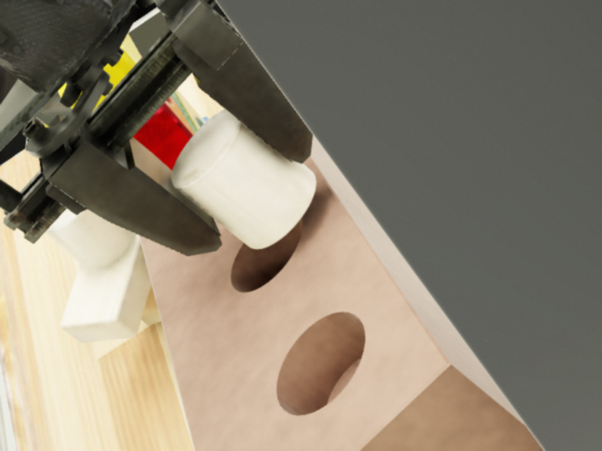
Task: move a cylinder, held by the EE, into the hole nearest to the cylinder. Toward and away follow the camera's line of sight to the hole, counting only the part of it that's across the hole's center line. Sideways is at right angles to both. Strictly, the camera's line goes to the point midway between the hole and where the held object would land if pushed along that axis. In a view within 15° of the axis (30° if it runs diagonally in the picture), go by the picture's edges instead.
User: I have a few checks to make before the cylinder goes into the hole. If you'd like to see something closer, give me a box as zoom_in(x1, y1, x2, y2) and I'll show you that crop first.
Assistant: zoom_in(210, 120, 480, 390)
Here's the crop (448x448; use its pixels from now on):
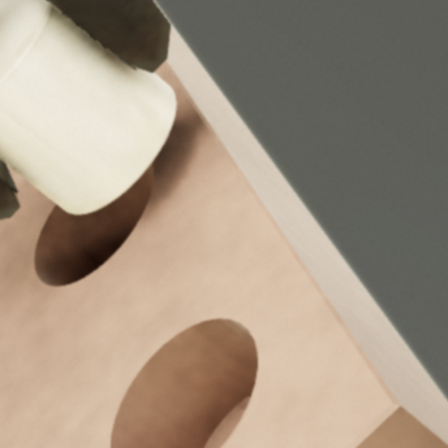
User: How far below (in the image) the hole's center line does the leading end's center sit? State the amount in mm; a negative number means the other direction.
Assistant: -12.1
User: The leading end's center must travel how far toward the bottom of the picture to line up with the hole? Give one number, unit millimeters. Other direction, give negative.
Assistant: +12.1
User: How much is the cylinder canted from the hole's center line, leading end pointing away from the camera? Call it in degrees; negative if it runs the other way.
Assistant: -2
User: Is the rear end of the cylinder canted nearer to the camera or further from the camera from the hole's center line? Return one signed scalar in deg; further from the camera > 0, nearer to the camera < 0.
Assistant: +2
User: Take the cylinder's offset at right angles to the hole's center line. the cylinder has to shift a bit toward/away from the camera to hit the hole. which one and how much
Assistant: away, 4.7 mm
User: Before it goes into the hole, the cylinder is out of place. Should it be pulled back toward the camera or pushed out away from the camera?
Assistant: Pushed out
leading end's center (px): (118, 149)
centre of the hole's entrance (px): (92, 217)
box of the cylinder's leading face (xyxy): [61, 84, 177, 216]
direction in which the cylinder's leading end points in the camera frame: [0.69, 0.57, 0.45]
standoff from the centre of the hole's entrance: 7.1 mm
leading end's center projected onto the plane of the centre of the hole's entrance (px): (145, 172)
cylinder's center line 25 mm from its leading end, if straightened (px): (16, 64)
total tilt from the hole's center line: 2°
